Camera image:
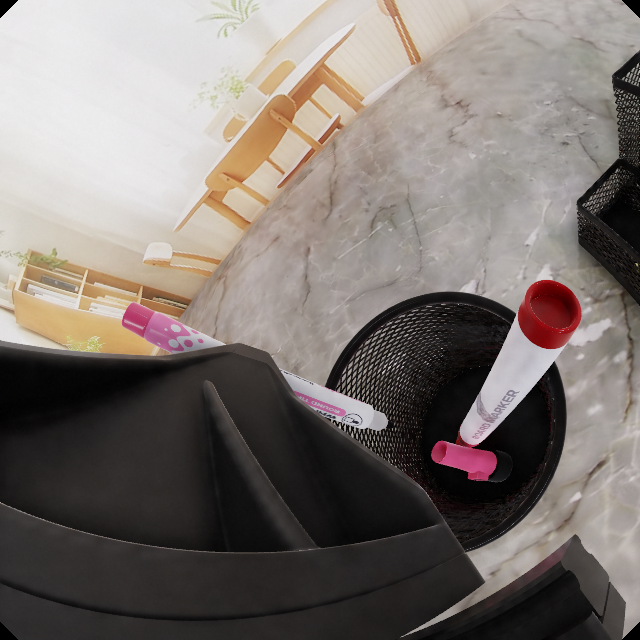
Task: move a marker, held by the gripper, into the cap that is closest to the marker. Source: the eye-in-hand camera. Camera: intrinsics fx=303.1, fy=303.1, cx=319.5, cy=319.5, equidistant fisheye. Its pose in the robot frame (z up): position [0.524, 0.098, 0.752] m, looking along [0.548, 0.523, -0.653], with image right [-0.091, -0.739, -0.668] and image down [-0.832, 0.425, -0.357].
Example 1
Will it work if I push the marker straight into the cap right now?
No. Tilt the marker's tail end 8.0° farther from the camera, pivoting on its leading end. Shift the marker 5 mm down in the image. Then slide it straight in.
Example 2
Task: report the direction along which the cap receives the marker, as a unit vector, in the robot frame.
[-0.32, -0.38, -0.87]
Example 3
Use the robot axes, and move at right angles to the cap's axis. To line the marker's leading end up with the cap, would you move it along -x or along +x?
-x
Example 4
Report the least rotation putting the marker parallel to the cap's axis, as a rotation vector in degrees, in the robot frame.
[-7, 4, 1]
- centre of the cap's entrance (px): (439, 451)
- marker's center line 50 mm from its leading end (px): (284, 386)
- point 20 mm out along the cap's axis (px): (405, 441)
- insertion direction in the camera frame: [0.89, 0.41, 0.19]
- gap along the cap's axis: 28 mm
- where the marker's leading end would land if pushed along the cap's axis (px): (442, 442)
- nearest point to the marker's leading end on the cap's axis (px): (390, 436)
